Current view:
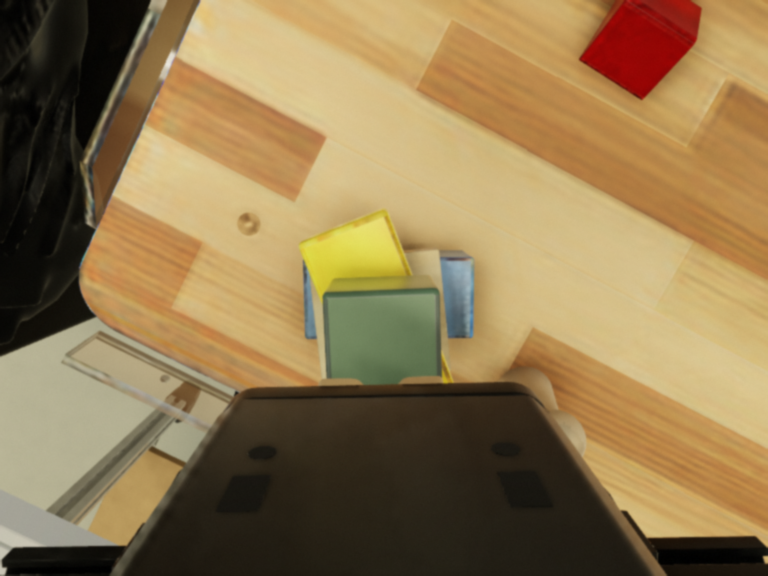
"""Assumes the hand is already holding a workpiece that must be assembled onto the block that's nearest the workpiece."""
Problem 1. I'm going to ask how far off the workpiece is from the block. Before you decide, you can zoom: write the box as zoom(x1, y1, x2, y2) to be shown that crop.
zoom(180, 180, 530, 530)
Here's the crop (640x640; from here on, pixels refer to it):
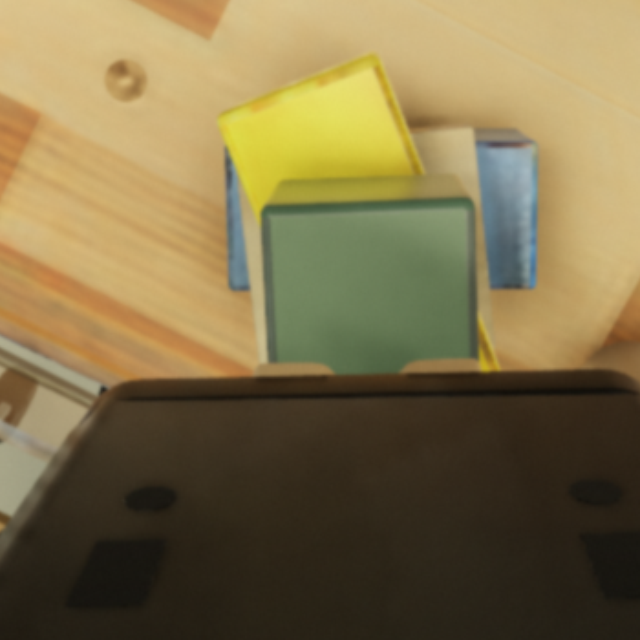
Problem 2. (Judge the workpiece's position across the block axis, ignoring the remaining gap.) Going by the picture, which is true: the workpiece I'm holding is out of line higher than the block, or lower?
lower
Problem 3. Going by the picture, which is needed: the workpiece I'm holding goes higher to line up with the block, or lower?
higher
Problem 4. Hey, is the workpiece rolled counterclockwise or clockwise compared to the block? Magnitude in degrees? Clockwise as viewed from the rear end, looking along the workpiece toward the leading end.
1.0° clockwise
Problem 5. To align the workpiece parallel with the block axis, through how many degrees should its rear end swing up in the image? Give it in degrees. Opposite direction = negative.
13.1
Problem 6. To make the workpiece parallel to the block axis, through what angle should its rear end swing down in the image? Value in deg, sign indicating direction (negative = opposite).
-13.1
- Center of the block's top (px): (371, 306)
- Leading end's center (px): (369, 456)
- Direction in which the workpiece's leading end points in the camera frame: [-0.01, -0.36, 0.93]
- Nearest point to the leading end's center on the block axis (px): (370, 372)
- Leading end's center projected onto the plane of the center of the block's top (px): (370, 374)
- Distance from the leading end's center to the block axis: 9.7 mm
